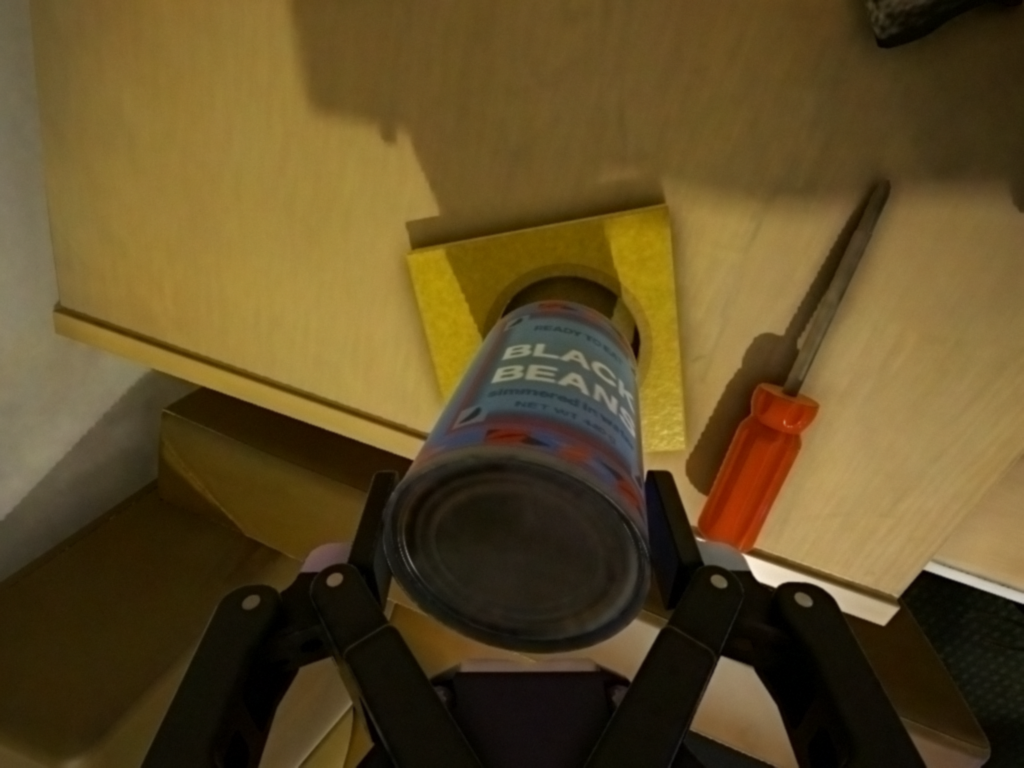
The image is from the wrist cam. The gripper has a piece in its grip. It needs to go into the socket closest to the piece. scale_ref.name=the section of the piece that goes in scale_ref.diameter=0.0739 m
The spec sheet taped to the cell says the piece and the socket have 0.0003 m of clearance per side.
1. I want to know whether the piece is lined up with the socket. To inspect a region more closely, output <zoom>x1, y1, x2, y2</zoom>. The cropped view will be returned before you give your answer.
<zoom>200, 200, 720, 720</zoom>
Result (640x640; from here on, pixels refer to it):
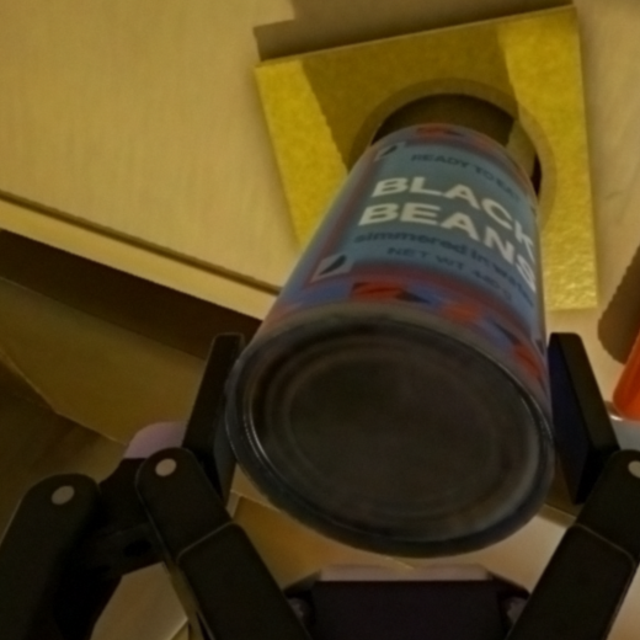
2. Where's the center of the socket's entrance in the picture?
[449, 183]
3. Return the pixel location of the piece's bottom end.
[438, 216]
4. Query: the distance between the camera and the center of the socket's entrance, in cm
26.0 cm
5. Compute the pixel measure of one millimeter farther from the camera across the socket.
2.3
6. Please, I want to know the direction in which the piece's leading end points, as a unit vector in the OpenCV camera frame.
[0.19, -0.47, 0.86]
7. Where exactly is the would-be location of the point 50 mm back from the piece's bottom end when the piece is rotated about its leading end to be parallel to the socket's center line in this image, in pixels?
[418, 276]
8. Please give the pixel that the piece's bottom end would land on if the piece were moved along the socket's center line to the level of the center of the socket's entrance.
[445, 193]
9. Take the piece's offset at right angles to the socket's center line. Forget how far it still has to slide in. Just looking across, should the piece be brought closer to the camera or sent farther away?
closer
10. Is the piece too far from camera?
Yes
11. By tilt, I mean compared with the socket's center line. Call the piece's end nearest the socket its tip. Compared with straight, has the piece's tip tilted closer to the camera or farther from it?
Closer to the camera.
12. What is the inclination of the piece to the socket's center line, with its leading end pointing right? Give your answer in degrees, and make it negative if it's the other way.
-2.0
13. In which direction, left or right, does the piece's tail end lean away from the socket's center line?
Right
